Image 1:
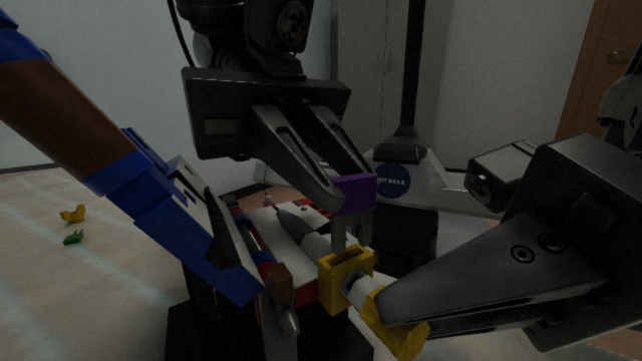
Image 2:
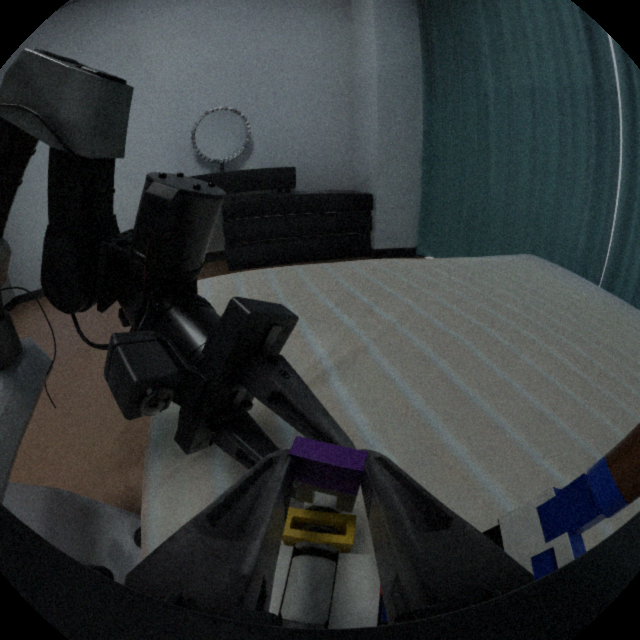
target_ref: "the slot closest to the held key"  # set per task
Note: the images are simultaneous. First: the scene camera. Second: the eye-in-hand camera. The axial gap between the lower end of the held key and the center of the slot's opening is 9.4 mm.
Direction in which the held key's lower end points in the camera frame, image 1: [0.03, 0.96, 0.29]
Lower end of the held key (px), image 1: [351, 249]
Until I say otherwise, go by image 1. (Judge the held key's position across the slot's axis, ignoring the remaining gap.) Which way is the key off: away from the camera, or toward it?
toward
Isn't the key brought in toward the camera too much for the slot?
Yes
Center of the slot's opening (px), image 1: [345, 256]
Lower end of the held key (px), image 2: [324, 505]
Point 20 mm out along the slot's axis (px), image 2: [318, 510]
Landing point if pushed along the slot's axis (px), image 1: [351, 263]
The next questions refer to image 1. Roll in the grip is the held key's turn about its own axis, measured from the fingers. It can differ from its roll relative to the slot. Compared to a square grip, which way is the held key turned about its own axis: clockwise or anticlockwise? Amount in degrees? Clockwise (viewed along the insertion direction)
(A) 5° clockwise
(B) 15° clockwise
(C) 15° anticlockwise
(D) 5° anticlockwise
B
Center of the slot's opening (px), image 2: [318, 526]
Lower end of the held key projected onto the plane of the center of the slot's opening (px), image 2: [324, 512]
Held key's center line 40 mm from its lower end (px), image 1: [353, 181]
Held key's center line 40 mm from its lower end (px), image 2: [328, 457]
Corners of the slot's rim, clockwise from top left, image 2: [292, 516], [347, 523], [346, 535], [289, 528]
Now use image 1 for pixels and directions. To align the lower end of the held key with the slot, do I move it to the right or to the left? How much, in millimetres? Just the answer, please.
Left, 3.3 mm
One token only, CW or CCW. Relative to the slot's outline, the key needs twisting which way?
CCW
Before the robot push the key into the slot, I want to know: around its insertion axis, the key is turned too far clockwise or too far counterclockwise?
Too far clockwise
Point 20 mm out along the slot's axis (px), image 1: [346, 226]
